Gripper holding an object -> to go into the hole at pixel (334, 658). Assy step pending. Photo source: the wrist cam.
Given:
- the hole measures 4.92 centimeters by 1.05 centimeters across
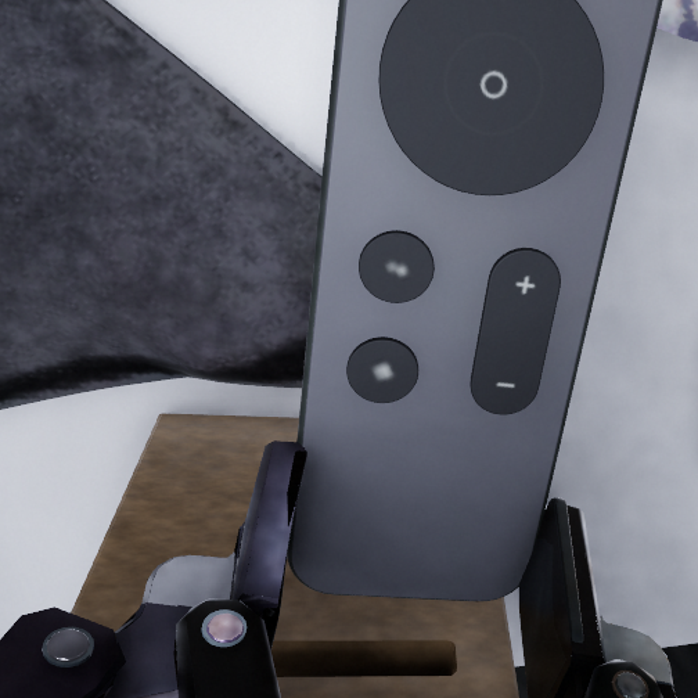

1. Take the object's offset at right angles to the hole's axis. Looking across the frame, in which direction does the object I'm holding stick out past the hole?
To the right.
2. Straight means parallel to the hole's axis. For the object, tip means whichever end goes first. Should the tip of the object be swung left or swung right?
It should be swung right.
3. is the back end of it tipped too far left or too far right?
right
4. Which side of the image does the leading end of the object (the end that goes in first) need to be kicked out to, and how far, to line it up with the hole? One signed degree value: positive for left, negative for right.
-5°
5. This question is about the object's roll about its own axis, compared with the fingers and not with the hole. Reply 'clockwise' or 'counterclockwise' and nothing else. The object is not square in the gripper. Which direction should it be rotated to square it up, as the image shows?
clockwise
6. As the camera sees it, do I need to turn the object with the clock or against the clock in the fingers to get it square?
with
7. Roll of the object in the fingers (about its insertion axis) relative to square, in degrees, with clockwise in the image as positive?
-2°
